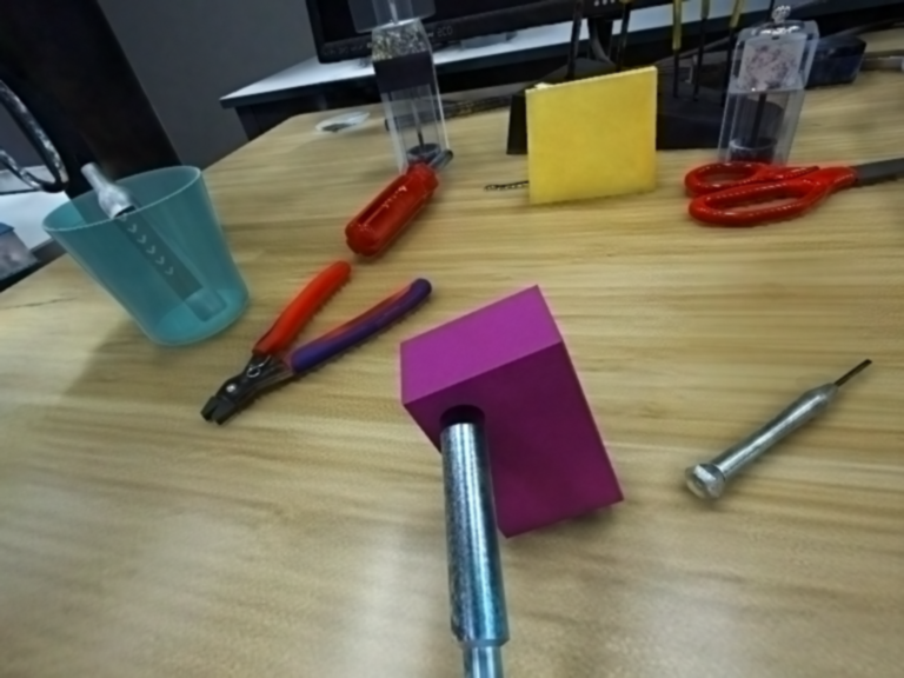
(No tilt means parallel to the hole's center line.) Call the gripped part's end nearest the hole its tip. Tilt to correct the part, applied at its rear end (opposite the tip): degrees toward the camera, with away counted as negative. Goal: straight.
15°
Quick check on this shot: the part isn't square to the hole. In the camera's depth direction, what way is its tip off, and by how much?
Toward the camera, 15°
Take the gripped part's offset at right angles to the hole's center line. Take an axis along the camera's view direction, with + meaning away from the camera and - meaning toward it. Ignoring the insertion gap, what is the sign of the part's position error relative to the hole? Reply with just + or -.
-
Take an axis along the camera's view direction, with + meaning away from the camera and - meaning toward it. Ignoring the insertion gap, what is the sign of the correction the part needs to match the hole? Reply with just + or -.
+
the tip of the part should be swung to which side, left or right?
left
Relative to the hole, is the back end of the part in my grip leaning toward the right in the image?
No
